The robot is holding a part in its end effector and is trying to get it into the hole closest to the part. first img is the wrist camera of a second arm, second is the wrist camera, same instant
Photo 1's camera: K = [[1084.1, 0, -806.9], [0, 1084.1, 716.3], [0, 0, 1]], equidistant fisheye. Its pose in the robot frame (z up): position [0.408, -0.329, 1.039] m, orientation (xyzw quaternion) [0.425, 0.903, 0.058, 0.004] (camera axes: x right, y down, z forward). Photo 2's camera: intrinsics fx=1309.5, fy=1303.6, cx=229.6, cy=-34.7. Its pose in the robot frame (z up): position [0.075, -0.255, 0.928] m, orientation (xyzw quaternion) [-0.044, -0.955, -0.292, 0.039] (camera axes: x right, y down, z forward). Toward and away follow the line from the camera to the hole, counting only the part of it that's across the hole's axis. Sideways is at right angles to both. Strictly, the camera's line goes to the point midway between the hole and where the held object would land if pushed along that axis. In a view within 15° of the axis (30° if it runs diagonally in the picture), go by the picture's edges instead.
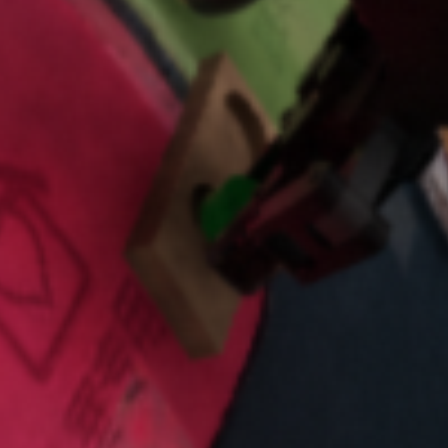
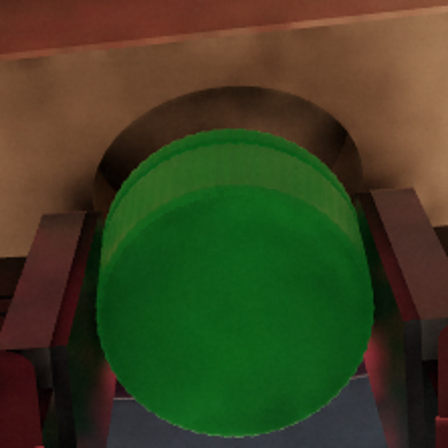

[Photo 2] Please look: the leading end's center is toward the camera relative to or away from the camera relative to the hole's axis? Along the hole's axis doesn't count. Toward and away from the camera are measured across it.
away
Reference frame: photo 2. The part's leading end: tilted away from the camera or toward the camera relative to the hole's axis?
away
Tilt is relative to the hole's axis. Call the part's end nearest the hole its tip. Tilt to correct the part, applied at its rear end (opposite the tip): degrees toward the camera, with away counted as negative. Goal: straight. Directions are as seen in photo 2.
-20.0°
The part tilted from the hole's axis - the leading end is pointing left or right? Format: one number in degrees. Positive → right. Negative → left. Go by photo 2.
2.1
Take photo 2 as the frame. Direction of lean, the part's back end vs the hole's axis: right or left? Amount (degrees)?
2.1° left
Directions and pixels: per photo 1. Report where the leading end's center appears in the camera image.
(232, 234)
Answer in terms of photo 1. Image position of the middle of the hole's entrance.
(216, 228)
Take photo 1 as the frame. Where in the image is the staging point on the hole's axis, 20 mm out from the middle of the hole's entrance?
(257, 216)
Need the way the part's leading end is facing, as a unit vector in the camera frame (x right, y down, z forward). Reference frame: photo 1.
[0.25, 0.07, 0.96]
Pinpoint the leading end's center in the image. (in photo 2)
(231, 246)
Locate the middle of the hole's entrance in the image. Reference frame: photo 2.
(229, 191)
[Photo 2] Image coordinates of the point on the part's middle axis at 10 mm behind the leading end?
(234, 286)
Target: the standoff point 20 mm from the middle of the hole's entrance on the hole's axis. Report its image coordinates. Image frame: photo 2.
(247, 320)
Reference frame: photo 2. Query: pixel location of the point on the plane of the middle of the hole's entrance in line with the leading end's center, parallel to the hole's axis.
(227, 214)
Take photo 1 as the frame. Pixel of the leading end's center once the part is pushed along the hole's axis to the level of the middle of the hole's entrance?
(221, 237)
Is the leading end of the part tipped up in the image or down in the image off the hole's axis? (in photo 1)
down
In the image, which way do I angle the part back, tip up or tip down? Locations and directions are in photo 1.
Tip up
